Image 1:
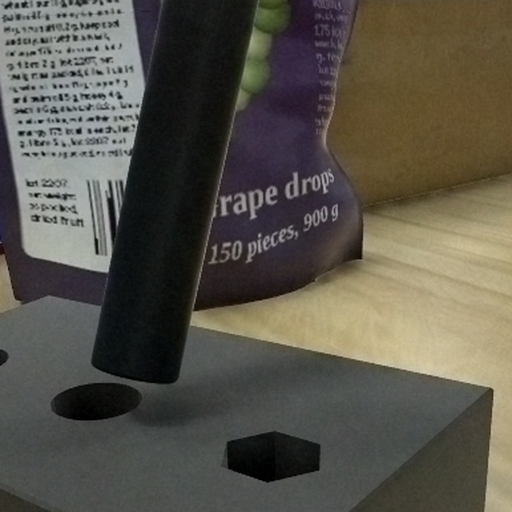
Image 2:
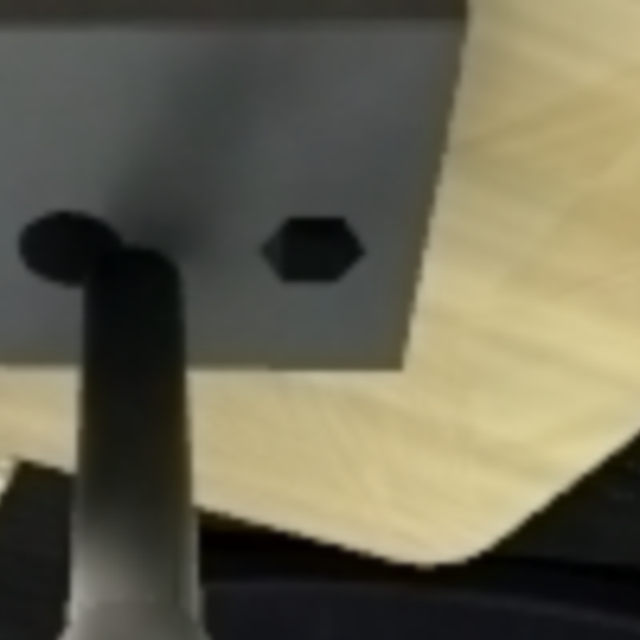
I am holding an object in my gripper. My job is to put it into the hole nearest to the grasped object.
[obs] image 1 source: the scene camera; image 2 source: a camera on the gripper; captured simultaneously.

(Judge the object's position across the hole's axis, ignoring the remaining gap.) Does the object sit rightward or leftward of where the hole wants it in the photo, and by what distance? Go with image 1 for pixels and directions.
Rightward, 6.9 mm
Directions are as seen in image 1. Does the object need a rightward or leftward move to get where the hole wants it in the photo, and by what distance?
Leftward, 6.9 mm
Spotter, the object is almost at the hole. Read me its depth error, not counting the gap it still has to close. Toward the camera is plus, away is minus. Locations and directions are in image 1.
+7.2 mm
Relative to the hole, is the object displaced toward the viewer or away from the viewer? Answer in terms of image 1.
Toward the viewer
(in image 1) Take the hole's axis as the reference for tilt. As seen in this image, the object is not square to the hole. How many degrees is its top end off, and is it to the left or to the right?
16 degrees, to the right
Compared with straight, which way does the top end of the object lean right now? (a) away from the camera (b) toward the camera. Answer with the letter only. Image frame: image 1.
a
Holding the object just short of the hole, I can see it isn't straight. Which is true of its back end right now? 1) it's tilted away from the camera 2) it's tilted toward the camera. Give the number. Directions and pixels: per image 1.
1
